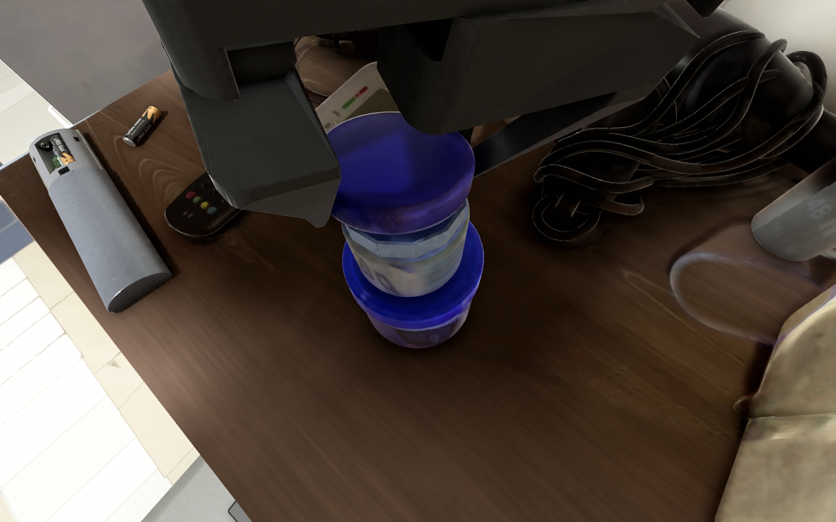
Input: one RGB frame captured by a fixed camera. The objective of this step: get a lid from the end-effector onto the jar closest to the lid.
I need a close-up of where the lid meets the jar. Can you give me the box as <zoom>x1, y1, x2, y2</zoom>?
<zoom>270, 30, 500, 260</zoom>
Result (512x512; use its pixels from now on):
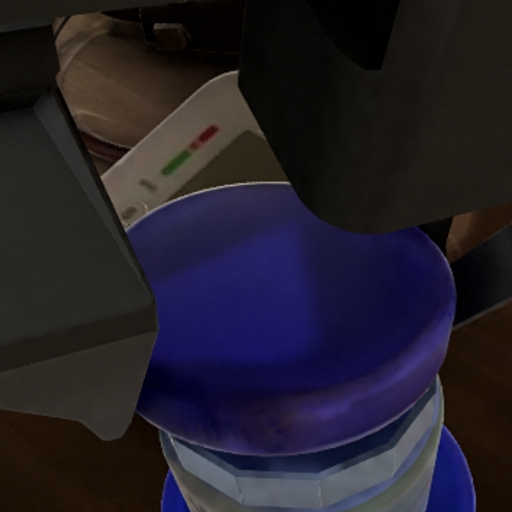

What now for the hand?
Swing the lid's tail end 6.7 degrees to the left and 9.7 degrees toward the viewer, pivoting on its bottom. Shift the lid 3.0 mm to the right and 1.1 mm away from the viewer. Then push it straight on.

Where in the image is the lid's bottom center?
(273, 338)

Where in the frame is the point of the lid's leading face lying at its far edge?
(257, 241)

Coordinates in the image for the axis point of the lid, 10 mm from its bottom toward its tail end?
(273, 290)

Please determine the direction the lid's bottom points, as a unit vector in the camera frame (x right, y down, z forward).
[-0.05, 0.61, 0.79]

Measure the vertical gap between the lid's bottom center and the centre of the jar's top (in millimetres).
6.4 mm

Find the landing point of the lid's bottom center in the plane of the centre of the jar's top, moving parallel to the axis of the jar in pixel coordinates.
(276, 361)

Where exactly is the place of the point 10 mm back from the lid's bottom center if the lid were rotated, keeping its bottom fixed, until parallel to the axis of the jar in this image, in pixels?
(267, 297)
